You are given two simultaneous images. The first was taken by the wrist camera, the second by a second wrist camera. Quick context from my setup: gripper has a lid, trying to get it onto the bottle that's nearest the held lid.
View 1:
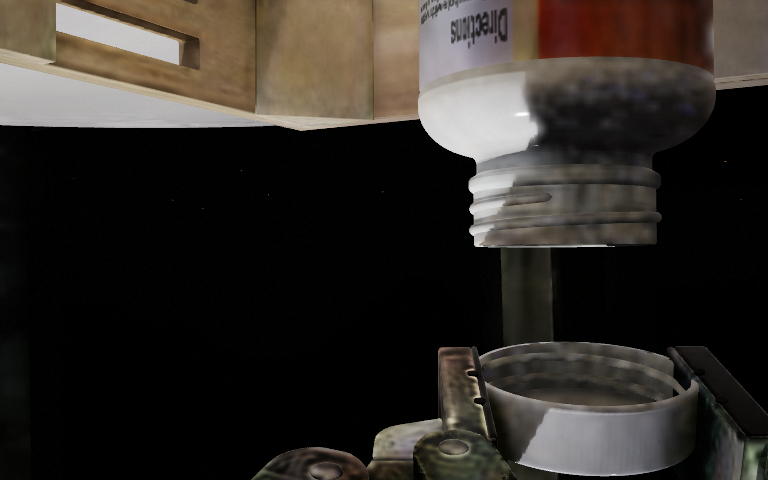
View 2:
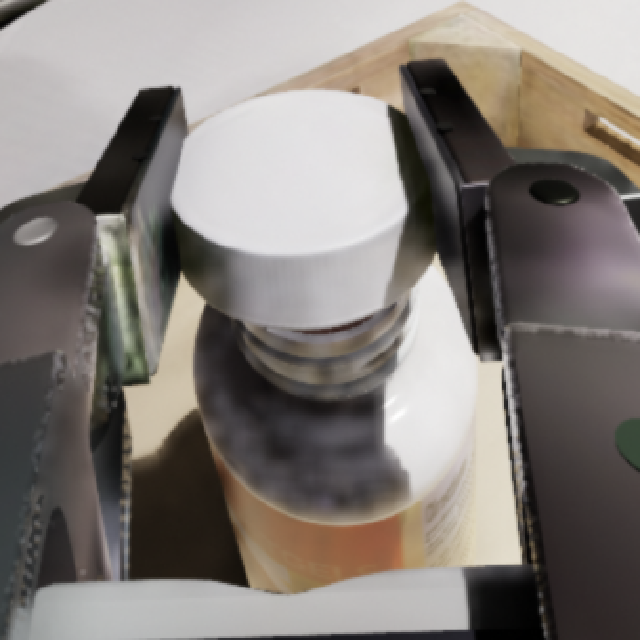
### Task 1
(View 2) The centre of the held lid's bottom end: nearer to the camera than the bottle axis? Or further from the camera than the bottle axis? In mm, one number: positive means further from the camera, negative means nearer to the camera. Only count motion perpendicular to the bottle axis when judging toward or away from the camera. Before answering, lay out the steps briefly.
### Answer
View 2: leading end at (305, 220), bottle at (317, 250)
View 1: leading end at (581, 370), bottle at (563, 245)
Let g be the gap along the axis, d the offset away from view 2's camera, and s the offset to the right in view 2
s ≈ -1.2 mm
In view 2 it looks 4.3 mm out along the axis: 0.63 g + 0.78 d + 0.01 s = 4.3
In view 1 it looks 22.4 mm out along the axis: 1.0 g + 0.02 d = 22.4
Solving: g = 22.7 mm, d = -12.8 mm
Answer: -12.8
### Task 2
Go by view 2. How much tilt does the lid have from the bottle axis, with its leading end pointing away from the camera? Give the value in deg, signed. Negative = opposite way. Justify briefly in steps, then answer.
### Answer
If it were straight, the lid would be seen about 41° from end-on
It's seen about 51° from end-on
Its back end leans 51 - 41 = 10° further from the camera, so its leading end points nearer to the camera
Answer: -10
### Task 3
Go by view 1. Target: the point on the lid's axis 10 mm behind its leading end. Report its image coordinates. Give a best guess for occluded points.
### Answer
(580, 423)
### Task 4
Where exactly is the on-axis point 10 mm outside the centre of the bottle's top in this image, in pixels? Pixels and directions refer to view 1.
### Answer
(564, 297)
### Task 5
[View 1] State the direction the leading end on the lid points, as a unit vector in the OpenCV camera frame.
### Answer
[-0.01, -0.99, -0.15]
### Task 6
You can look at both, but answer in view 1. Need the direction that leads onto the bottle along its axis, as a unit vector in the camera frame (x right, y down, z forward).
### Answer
[-0.01, -1.00, 0.03]
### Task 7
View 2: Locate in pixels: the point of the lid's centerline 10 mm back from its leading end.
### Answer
(297, 163)
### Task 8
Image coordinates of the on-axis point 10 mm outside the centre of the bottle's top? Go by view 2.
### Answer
(311, 211)
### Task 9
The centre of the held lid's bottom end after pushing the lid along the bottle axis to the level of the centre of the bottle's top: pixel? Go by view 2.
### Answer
(319, 317)
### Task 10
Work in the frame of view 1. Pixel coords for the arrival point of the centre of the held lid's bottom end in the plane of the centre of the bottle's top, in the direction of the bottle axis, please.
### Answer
(579, 244)
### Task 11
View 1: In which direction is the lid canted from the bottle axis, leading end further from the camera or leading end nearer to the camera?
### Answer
nearer
